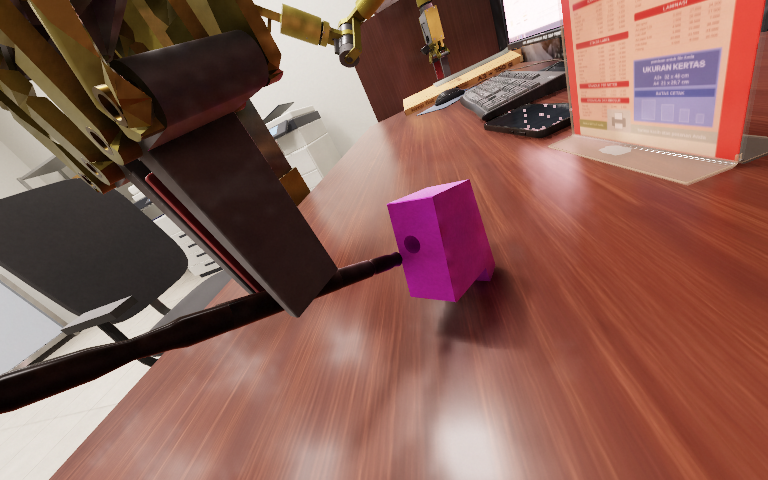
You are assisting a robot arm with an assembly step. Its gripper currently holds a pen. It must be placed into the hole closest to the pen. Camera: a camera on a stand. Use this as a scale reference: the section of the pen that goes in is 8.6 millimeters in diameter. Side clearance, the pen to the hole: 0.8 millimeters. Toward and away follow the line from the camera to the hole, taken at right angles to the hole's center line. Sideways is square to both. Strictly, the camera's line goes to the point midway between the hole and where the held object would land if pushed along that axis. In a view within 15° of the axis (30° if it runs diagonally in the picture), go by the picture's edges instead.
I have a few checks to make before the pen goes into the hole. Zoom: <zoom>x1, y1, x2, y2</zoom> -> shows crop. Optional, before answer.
<zoom>350, 200, 450, 300</zoom>
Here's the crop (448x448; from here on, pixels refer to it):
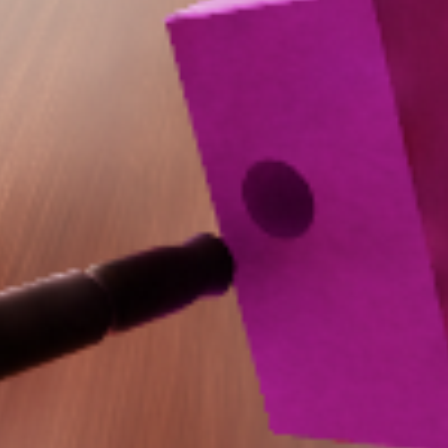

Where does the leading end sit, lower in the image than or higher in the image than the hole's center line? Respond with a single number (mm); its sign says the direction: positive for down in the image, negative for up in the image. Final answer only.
+2.1

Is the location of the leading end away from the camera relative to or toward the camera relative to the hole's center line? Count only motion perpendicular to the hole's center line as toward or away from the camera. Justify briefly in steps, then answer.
Leading end at (213, 263), hole at (277, 199)
Gap along the axis ≈ 3.4 mm
Pushed straight in, it lands at (228, 252)
Its miss has a component of 70.0 px away from the camera
Scale that way ≈ 6.1 px/mm
Offset = 70.0 / 6.1 = 11.5 mm
Answer: away

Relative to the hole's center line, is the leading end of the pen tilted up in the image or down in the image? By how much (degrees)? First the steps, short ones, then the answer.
Leading end at (213, 263)
30 mm back along its center line: (42, 322)
If it were straight, that would be at (50, 372)
The difference has a component of 46.7 px up in the image
At about 9.44 px/mm, that's 46.7 / 9.44 = 4.9 mm
Its rear end leans asin(4.9 / 30) = 9° that way, so its leading end points down in the image
Answer: down, 9 deg

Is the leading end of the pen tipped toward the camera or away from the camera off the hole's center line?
away

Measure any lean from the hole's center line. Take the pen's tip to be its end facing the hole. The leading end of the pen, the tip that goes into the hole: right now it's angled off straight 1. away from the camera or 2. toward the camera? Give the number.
1
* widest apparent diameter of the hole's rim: 86 px
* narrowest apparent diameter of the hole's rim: 66 px
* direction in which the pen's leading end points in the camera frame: [0.64, -0.16, 0.75]
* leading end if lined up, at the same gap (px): (261, 209)
